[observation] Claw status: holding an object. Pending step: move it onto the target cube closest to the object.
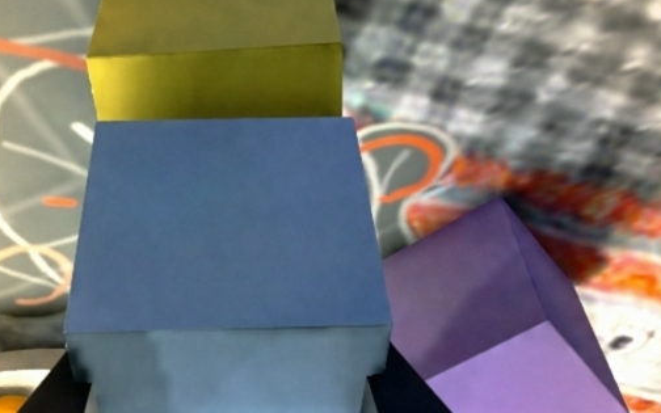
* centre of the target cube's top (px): (223, 151)
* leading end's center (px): (227, 209)
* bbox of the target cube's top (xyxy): [83, 40, 344, 246]
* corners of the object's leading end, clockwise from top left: (95, 119), (354, 115), (335, 284), (120, 289)
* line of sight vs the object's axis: 46°
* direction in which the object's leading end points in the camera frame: [-0.04, -0.67, 0.74]
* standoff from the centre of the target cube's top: 1.20 cm
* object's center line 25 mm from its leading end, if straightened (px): (226, 279)

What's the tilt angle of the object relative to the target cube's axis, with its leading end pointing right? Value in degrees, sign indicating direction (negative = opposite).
-1

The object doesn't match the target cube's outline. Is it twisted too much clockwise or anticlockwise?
clockwise

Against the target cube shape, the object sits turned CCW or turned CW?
CW

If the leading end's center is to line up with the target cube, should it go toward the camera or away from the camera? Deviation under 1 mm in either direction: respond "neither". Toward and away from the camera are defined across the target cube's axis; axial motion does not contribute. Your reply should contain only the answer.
toward

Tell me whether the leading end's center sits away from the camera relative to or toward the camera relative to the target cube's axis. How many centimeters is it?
away, 0.93 cm

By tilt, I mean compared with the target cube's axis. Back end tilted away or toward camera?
away

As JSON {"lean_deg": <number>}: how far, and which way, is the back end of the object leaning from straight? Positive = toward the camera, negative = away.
{"lean_deg": -6}
